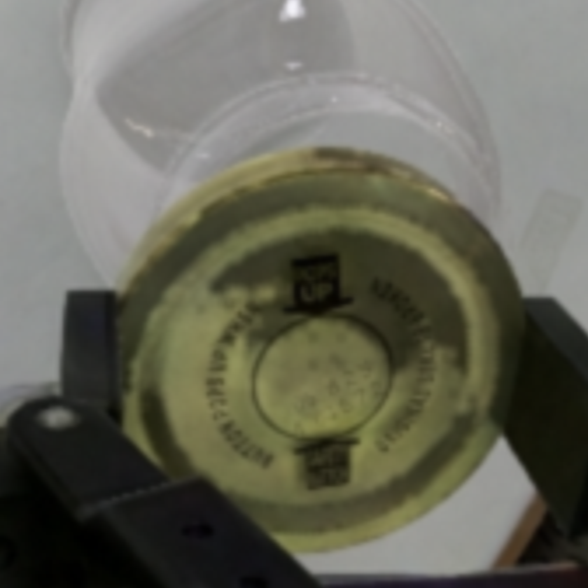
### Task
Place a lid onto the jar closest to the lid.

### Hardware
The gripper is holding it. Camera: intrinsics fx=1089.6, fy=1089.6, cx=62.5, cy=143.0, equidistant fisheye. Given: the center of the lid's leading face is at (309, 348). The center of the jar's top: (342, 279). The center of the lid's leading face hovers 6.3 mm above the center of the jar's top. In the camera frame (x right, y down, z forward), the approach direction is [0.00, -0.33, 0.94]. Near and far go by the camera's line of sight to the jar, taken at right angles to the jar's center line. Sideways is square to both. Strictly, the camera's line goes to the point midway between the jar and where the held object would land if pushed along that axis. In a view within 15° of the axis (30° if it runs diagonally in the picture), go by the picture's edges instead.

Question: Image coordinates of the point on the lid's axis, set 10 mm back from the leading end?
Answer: (321, 377)
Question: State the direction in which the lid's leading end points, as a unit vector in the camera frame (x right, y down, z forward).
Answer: [0.03, -0.27, 0.96]
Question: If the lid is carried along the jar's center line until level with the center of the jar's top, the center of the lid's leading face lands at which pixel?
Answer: (301, 328)
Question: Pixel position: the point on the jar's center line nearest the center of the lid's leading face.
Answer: (351, 298)
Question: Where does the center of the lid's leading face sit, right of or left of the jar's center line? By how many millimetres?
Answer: left, 9.2 mm
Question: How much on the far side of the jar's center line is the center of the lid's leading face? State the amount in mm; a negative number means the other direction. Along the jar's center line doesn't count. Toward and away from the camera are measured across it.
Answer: 5.1
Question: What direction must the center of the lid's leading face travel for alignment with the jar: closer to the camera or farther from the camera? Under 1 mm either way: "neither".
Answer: closer
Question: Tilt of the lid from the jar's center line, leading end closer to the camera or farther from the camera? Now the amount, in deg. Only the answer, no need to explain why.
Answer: farther, 4°
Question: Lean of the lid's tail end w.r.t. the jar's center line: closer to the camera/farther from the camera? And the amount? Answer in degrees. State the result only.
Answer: closer, 4°
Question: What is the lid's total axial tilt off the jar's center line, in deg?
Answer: 4°
